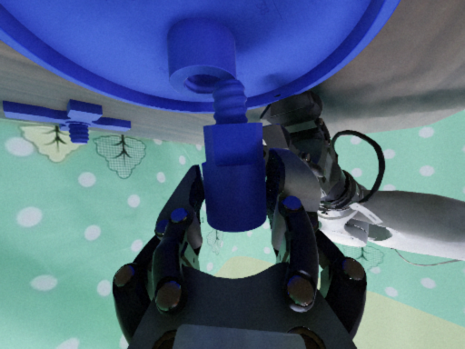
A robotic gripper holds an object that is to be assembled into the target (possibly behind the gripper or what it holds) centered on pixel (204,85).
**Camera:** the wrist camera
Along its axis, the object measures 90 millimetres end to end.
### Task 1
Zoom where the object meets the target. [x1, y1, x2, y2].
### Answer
[150, 50, 340, 240]
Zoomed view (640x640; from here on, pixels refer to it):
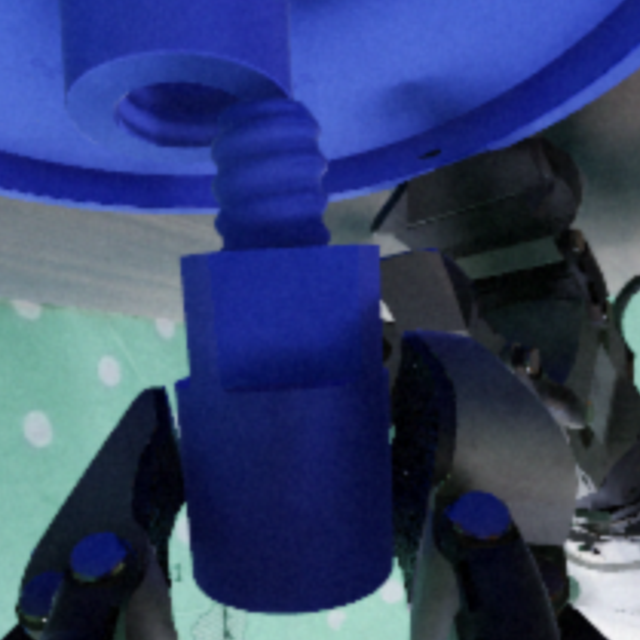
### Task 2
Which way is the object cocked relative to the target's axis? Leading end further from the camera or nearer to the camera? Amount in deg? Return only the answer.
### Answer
10° nearer
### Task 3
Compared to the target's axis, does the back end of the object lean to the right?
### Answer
yes
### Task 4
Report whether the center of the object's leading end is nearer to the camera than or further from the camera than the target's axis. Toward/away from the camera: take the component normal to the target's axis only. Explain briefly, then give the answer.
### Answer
Leading end at (265, 112), target at (184, 119)
Gap along the axis ≈ 2.1 mm
Pushed straight in, it lands at (264, 100)
Its miss has a component of 18.1 px nearer to the camera
Scale that way ≈ 2.62 px/mm
Offset = 18.1 / 2.62 = 6.9 mm
Answer: nearer
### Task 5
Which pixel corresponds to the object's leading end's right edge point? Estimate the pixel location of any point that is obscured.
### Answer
(312, 110)
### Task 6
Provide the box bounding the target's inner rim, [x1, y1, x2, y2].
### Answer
[117, 83, 250, 148]
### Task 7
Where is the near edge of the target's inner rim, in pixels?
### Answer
(177, 83)
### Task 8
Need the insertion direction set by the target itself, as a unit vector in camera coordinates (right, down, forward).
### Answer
[-0.05, -1.00, -0.03]
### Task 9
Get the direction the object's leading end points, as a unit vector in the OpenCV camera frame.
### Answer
[-0.06, -0.98, -0.20]
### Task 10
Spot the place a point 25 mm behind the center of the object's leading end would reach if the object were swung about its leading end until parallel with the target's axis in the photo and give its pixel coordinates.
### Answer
(271, 247)
